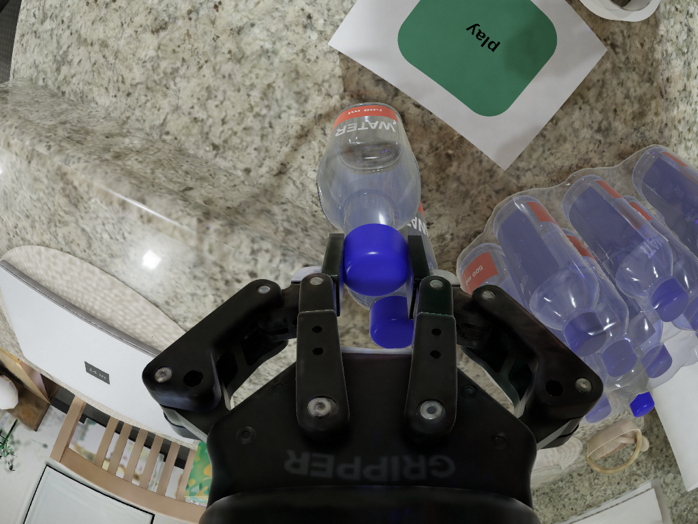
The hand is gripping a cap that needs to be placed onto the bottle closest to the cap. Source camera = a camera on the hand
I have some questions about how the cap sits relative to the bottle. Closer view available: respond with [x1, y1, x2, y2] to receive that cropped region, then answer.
[330, 170, 450, 290]
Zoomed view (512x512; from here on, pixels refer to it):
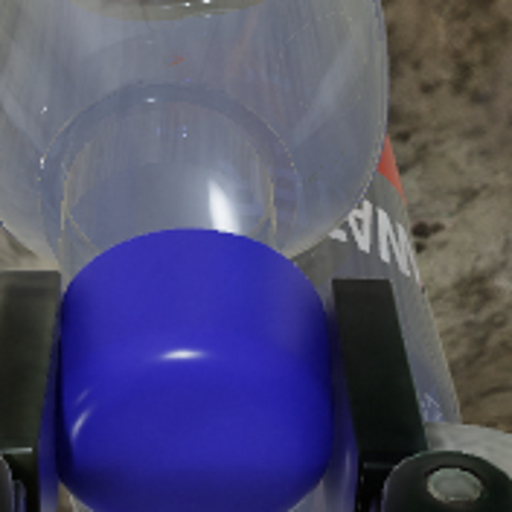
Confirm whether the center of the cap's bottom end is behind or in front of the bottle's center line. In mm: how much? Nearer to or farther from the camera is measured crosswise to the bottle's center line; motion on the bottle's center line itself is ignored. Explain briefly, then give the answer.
Leading end at (190, 335), bottle at (167, 261)
Gap along the axis ≈ 6.5 mm
Pushed straight on, it lands at (190, 303)
Its miss has a component of 42.7 px away from the viewer
Scale that way ≈ 7.29 px/mm
Offset = 42.7 / 7.29 = 5.9 mm
So: Behind, 5.9 mm
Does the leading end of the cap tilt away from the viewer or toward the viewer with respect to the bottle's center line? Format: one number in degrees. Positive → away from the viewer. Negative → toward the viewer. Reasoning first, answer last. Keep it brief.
Leading end at (190, 335)
20 mm back along its center line: (190, 463)
If it were straight, that would be at (192, 447)
The difference has a component of 16.4 px away from the viewer
At about 7.52 px/mm, that's 16.4 / 7.52 = 2.2 mm
Its back end leans asin(2.2 / 20) = 6° that way, so its leading end points toward the viewer
So: -6
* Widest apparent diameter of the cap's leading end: 273 px
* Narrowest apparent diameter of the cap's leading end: 206 px
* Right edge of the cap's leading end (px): (327, 336)
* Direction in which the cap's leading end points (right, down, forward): [0.05, -0.69, 0.73]
